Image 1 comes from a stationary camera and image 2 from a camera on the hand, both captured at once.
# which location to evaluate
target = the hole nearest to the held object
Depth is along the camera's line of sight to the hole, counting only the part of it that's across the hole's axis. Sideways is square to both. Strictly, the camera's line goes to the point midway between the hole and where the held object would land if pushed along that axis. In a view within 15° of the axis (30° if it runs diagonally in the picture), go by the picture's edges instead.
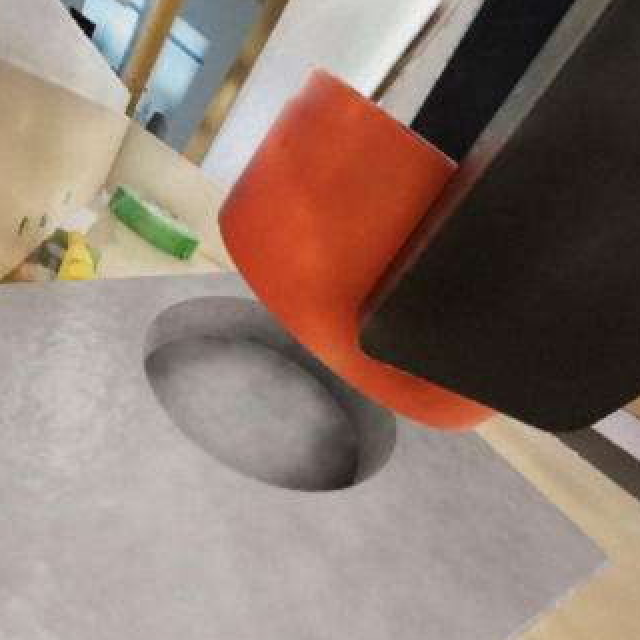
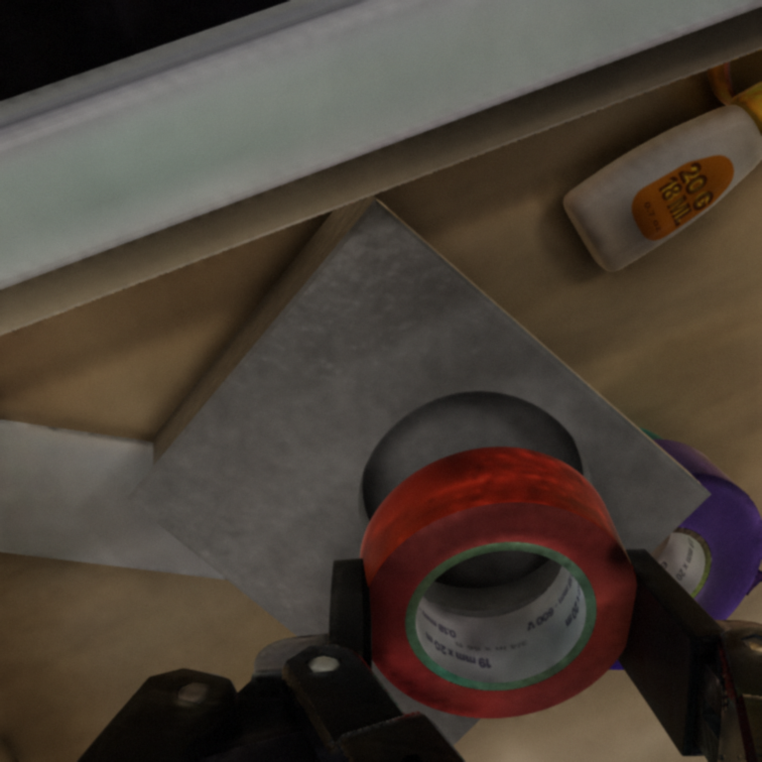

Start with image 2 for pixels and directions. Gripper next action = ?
Swing the held object's back end 4 degrees left and 13 degrees towards the camera, pivoting on its leading end. Shift the held object 0.7 mm left and 4.9 mm towards the camera. Then guide it straight in.
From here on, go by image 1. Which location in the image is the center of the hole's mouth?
(269, 374)
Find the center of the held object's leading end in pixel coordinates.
(348, 302)
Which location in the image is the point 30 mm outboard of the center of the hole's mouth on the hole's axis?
(368, 218)
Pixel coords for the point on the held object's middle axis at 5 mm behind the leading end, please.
(374, 276)
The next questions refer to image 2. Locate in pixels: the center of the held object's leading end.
(486, 555)
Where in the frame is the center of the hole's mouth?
(474, 504)
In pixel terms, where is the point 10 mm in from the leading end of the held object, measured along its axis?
(494, 586)
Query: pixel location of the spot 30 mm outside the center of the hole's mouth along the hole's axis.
(483, 558)
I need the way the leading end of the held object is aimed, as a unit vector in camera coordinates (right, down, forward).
[-0.04, -0.40, 0.91]
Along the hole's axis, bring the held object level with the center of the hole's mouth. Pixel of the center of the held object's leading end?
(480, 523)
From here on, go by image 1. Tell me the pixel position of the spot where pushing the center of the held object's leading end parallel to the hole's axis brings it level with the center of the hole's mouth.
(292, 380)
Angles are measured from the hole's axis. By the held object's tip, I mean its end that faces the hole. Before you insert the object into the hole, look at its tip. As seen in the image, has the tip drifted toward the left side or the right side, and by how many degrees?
The left side, 11 degrees
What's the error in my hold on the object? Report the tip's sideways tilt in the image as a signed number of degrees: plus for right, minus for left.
-11°
